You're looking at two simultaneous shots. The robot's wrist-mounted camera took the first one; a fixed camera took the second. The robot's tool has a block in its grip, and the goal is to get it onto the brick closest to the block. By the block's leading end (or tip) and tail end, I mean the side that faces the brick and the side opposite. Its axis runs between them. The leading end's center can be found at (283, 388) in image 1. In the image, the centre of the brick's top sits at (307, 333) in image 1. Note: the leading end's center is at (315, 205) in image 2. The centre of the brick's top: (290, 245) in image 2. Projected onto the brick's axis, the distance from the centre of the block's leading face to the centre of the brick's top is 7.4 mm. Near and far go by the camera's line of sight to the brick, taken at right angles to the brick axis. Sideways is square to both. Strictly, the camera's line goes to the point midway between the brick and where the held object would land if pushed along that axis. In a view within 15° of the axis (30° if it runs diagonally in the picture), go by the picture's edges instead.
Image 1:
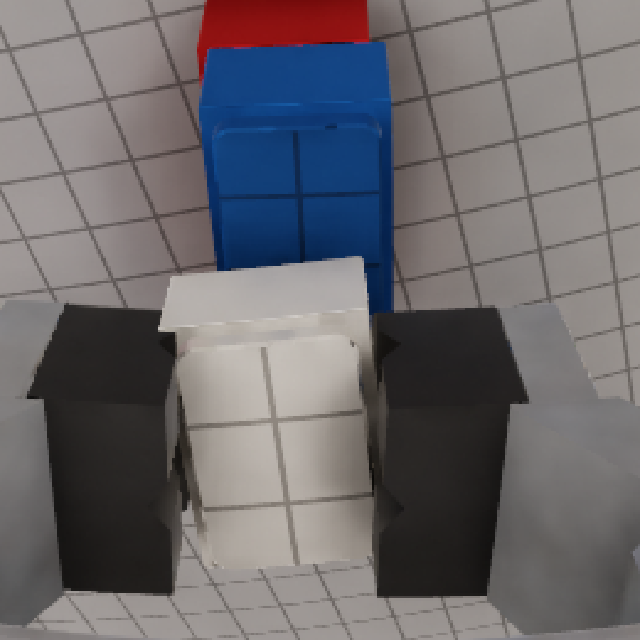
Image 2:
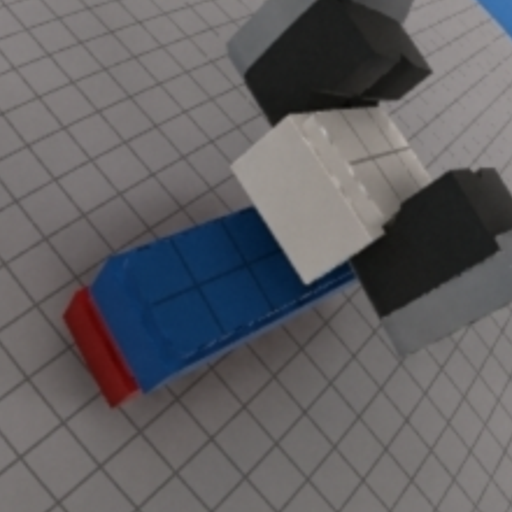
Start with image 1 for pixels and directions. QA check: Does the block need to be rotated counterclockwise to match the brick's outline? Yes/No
No
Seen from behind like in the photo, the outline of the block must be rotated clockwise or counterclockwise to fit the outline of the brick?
clockwise
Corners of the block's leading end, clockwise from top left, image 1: (170, 275), (362, 255), (389, 487), (212, 504)
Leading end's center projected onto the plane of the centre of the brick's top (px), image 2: (286, 232)
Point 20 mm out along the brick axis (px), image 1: (303, 506)
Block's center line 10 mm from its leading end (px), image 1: (281, 452)
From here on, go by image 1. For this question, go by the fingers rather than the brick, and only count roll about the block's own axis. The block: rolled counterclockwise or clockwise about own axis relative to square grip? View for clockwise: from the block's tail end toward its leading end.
Counterclockwise
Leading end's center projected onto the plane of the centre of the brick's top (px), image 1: (286, 330)
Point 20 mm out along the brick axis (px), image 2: (381, 164)
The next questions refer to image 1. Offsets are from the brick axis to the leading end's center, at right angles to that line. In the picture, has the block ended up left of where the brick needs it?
Yes
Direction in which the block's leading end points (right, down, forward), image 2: [-0.62, 0.46, 0.64]
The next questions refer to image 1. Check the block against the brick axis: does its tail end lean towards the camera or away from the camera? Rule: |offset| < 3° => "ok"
Towards
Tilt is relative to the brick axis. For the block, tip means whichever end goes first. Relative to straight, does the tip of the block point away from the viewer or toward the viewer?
away
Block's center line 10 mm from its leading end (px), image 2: (374, 161)
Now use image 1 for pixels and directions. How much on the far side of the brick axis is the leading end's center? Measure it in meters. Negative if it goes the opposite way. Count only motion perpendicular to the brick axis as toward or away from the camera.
-0.0003
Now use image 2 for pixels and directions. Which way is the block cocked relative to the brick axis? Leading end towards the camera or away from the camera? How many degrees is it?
Towards, 15.5°
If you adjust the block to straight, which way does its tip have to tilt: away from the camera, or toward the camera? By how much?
Away from the camera, 15.5 degrees
